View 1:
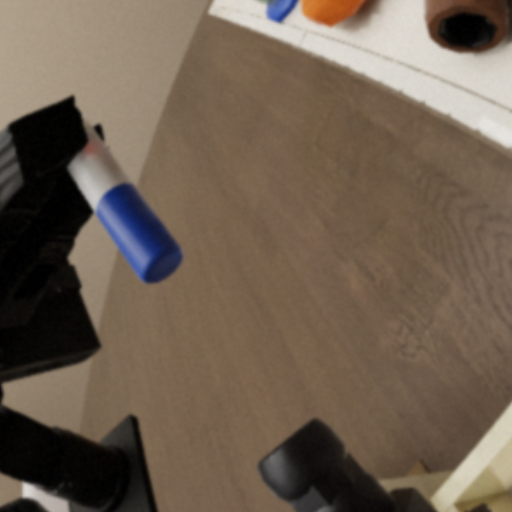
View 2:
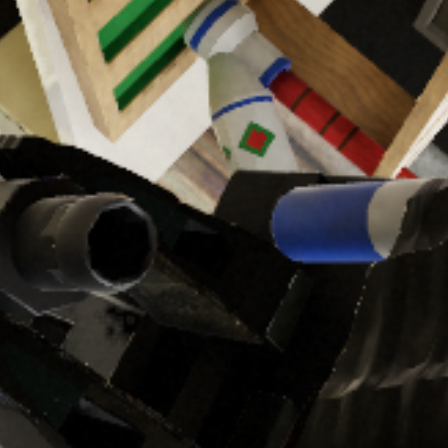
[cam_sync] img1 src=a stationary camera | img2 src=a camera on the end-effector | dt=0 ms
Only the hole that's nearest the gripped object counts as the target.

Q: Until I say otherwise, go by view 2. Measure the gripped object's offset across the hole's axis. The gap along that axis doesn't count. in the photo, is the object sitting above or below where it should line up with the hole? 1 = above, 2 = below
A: 1
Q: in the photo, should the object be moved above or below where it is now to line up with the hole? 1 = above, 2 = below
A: 2
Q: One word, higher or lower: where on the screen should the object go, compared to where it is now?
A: lower
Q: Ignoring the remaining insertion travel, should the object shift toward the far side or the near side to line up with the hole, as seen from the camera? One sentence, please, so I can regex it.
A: It should shift toward the near side.
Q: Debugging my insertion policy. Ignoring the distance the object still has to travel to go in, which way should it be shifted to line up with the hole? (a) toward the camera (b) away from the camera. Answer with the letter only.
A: a
